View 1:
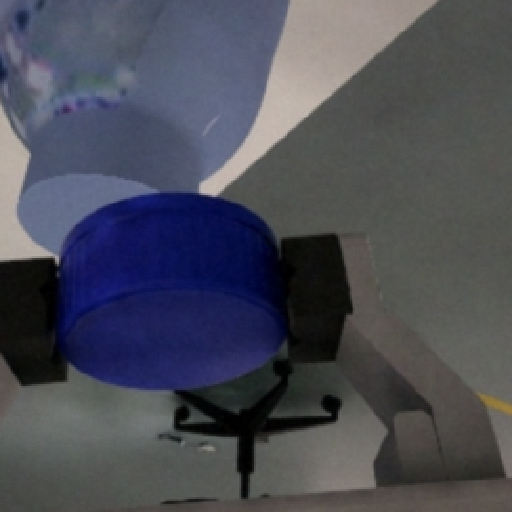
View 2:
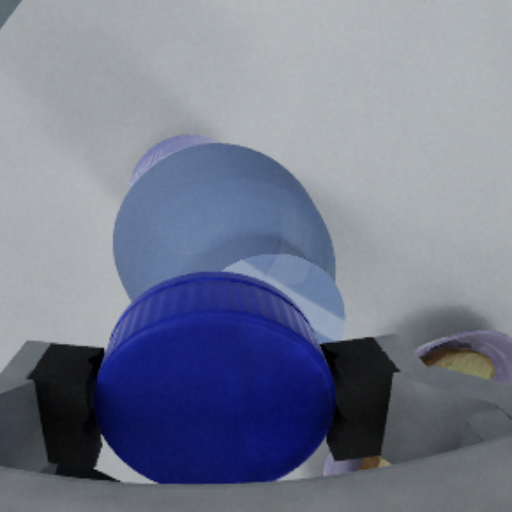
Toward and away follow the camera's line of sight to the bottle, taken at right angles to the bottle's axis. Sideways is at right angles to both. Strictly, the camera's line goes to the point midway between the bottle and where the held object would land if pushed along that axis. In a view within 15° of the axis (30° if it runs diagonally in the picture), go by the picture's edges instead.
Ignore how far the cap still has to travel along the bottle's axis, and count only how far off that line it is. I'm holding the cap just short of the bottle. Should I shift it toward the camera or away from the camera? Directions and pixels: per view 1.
I should shift it away from the camera.
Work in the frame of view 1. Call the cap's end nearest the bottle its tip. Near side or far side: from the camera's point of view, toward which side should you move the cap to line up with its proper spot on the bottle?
Far side
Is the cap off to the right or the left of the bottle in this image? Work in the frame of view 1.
The right
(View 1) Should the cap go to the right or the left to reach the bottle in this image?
The left
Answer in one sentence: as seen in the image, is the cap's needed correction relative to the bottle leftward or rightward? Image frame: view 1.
Its needed correction is leftward.
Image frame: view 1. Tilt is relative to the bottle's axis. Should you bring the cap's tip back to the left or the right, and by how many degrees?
The right, 7.0°
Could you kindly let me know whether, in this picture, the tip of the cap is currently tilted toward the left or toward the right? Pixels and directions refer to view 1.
The tip is tilted toward the left.
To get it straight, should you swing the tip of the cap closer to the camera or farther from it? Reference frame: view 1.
closer
